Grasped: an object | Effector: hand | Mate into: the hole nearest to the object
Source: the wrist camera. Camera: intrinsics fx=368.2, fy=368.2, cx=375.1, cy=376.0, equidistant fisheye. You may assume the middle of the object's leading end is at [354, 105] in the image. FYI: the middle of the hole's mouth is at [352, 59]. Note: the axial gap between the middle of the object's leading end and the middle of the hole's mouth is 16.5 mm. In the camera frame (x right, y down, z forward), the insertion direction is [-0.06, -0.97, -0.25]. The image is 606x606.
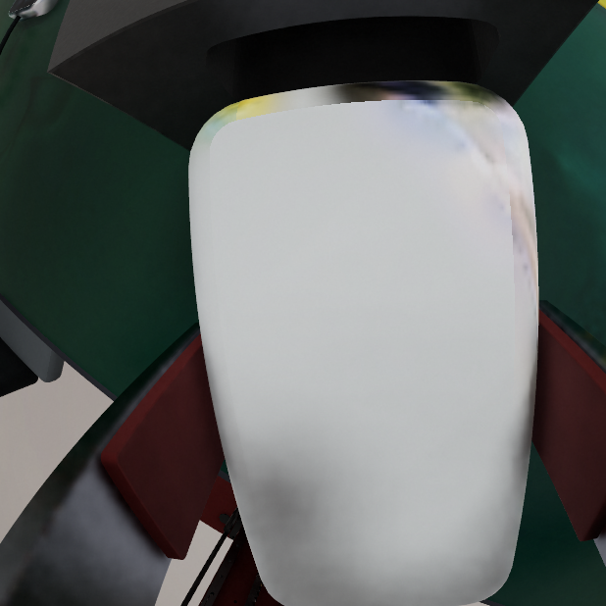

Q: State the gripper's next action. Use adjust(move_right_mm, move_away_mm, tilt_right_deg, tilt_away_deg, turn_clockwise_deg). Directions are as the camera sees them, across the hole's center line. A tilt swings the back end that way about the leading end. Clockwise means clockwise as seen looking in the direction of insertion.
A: adjust(0.1, 5.3, 0, -1, -1)
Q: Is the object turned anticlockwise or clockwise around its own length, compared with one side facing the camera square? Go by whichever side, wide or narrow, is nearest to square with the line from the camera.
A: Anticlockwise
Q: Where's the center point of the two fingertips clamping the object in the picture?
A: [372, 362]
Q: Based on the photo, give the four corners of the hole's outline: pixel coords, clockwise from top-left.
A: [191, 51], [509, 23], [475, 89], [241, 107]
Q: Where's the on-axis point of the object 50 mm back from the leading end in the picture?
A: [370, 339]
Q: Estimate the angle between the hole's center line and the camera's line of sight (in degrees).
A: 55°
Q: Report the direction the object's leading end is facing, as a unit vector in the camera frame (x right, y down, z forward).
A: [-0.07, -0.96, -0.27]
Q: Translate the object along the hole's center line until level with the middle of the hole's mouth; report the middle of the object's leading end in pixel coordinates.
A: [351, 47]
